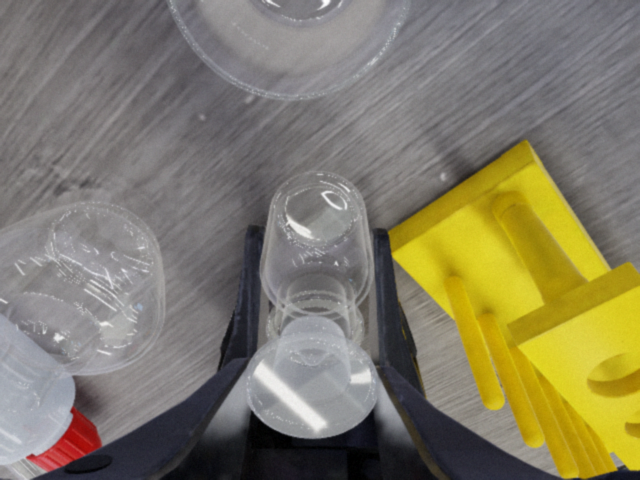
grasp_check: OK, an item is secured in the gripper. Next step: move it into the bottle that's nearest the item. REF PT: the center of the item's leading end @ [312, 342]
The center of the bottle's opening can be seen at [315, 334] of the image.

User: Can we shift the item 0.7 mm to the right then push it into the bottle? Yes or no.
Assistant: No. Tilt the item's rear end 9° away from the viewer, pivoting on its leading end. Then make that move, and slide it straight in.

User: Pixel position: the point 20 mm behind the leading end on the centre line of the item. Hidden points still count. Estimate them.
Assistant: [311, 385]

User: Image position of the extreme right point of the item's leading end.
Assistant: [345, 342]

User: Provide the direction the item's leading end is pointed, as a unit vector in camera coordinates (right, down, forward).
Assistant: [0.01, -0.43, 0.90]

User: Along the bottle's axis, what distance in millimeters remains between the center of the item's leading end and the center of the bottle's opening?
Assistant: 4.0 mm

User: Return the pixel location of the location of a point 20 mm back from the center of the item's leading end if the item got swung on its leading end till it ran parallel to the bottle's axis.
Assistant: [311, 393]

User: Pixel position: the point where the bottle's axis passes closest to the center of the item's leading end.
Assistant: [315, 343]
